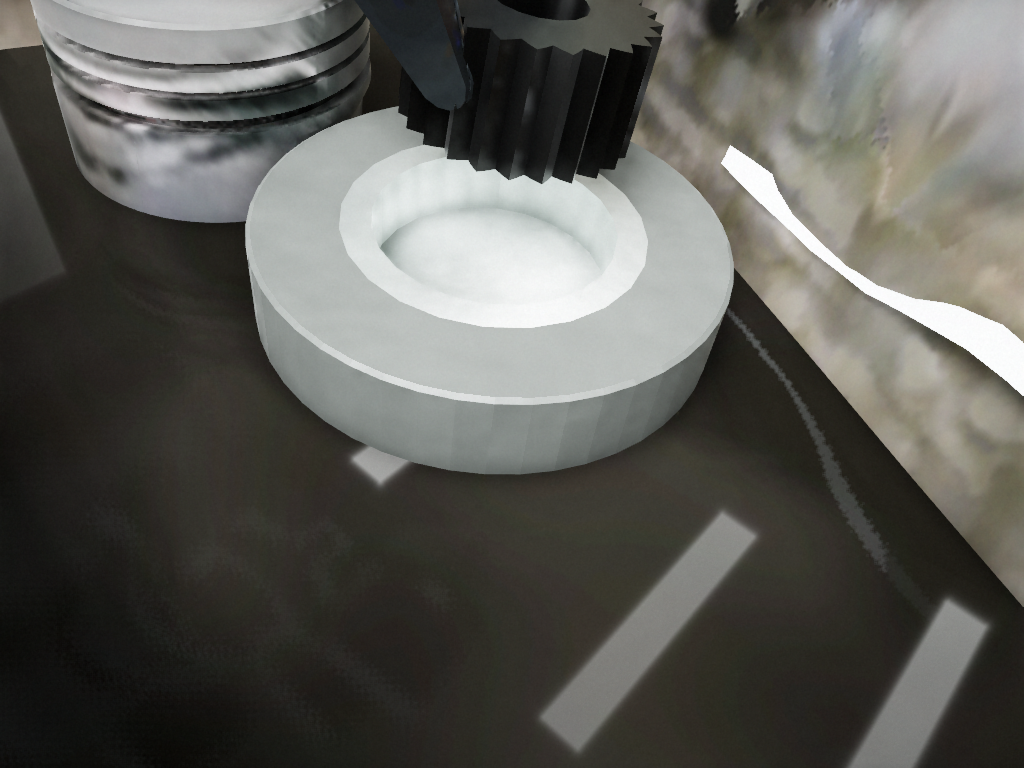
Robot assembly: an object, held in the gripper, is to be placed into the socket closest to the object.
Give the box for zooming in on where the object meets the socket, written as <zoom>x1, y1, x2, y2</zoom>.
<zoom>230, 0, 700, 470</zoom>
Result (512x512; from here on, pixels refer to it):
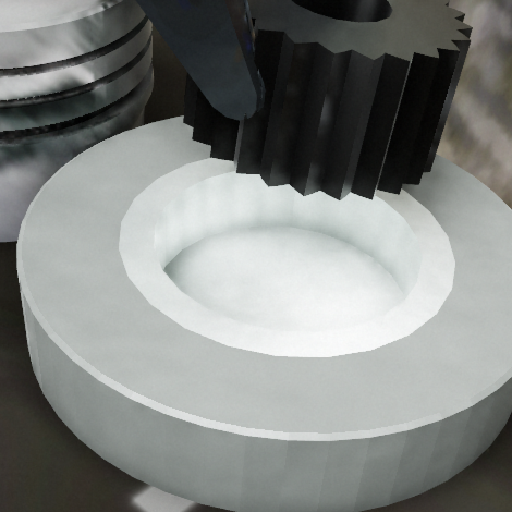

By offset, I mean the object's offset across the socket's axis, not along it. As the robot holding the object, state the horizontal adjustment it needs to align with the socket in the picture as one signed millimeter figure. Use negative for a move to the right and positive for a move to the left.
+1.1 mm

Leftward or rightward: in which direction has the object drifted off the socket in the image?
Rightward

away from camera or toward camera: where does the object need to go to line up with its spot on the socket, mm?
toward camera, 7.2 mm

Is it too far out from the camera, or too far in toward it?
Too far out from the camera, 7.2 mm.

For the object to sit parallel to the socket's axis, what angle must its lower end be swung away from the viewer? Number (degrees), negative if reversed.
3.7

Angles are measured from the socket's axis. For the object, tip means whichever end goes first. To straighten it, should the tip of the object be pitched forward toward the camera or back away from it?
The tip should be pitched back away from the camera.
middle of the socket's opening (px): (289,242)
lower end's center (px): (309,132)
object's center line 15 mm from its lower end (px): (329,36)
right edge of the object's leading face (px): (432,157)
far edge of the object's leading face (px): (314,79)
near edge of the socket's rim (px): (278,330)
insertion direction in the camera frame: [-0.11, 0.68, 0.72]

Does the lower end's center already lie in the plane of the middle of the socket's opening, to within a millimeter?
no
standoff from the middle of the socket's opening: 15.9 mm
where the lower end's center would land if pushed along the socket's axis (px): (299,217)
